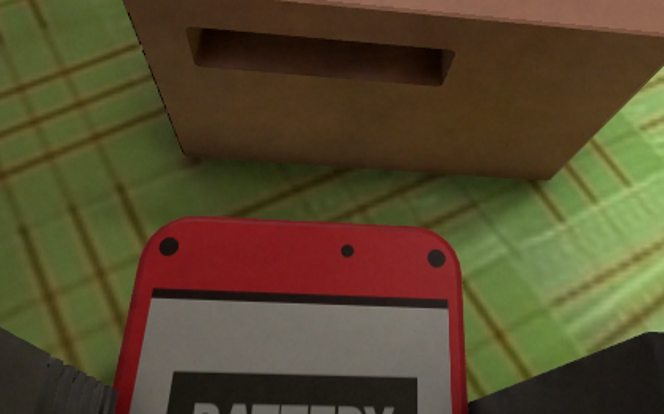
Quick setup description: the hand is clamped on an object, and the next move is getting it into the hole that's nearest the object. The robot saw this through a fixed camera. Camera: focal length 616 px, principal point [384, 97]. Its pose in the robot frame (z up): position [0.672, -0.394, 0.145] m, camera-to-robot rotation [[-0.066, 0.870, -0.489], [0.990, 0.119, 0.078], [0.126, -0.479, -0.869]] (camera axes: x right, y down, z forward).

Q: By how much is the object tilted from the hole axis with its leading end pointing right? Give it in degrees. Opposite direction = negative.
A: 0

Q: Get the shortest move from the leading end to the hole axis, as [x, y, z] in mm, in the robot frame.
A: [0.0, 0.0, -0.2]

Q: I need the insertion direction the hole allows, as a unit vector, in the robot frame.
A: [-1.00, -0.05, 0.00]

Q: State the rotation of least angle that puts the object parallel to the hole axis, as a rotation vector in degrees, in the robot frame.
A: [0, 0, 0]

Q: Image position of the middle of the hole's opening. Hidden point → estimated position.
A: [322, 58]

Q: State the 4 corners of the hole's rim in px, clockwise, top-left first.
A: [184, 26], [457, 50], [441, 86], [195, 66]

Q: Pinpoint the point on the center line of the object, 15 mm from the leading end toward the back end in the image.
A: [299, 333]

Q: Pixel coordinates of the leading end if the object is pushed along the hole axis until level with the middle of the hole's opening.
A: [322, 58]

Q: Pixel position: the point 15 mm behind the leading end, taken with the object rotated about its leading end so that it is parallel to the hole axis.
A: [299, 333]

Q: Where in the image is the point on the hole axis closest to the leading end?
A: [307, 231]

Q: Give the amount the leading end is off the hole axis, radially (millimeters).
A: 0.2
